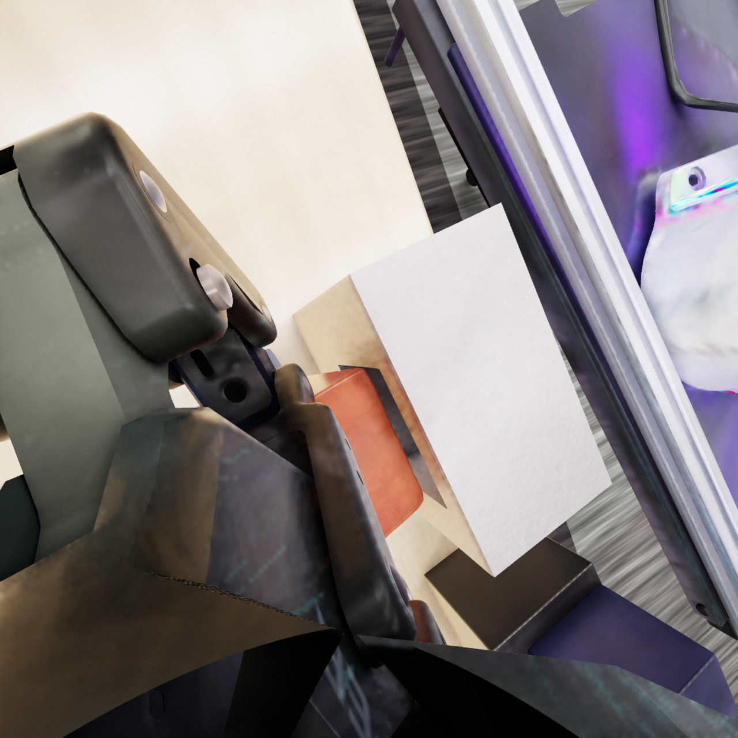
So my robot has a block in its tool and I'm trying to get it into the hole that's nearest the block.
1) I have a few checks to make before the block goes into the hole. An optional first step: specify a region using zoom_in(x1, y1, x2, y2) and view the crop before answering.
zoom_in(260, 260, 580, 580)
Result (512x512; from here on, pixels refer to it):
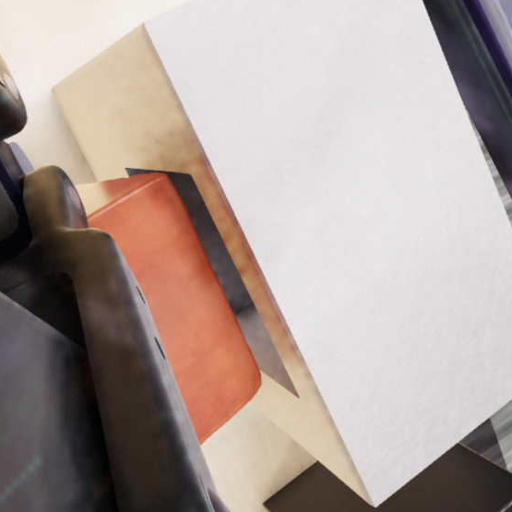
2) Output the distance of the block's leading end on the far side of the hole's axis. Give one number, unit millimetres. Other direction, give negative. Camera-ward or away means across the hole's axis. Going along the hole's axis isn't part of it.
0.4
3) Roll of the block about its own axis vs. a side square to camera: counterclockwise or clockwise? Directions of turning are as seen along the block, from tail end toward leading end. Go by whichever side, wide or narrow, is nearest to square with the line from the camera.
clockwise
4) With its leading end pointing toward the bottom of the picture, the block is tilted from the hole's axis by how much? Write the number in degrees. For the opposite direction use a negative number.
-3
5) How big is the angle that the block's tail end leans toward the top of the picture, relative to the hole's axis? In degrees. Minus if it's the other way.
-3
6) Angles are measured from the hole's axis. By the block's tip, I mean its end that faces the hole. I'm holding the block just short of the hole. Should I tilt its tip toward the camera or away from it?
Toward the camera.
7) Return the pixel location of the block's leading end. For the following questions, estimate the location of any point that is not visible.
(158, 274)
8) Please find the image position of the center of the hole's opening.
(201, 268)
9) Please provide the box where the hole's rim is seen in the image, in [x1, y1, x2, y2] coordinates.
[124, 167, 300, 399]
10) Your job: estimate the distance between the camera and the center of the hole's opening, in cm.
15.3 cm
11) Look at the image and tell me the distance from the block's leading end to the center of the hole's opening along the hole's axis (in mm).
9.4 mm
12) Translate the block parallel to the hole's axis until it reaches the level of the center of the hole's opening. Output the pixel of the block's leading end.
(192, 254)
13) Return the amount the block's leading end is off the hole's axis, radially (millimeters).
3.9 mm
